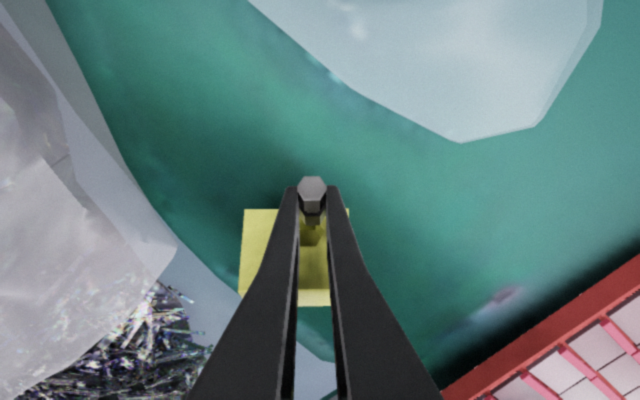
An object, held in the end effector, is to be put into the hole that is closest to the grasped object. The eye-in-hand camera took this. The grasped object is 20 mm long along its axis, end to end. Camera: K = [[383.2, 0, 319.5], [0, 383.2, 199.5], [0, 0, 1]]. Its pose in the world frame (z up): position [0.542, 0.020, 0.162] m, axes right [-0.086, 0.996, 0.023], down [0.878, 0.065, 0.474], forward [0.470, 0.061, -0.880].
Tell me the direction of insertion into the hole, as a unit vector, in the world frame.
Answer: [0.82, 0.07, -0.57]
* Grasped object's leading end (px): (312, 215)

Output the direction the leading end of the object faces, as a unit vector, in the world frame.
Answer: [0.82, 0.08, -0.56]
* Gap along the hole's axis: 11 mm
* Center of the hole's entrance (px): (307, 231)
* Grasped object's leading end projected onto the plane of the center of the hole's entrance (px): (312, 227)

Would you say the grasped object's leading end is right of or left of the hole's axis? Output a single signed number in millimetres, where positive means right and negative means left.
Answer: 2

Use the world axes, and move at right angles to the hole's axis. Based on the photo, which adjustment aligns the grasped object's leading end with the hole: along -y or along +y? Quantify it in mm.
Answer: -y, 2 mm

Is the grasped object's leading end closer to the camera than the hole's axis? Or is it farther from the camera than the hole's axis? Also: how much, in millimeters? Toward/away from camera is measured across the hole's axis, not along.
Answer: Farther, 2 mm
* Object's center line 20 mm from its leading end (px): (311, 187)
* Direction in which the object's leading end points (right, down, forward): [0.00, 0.46, 0.89]
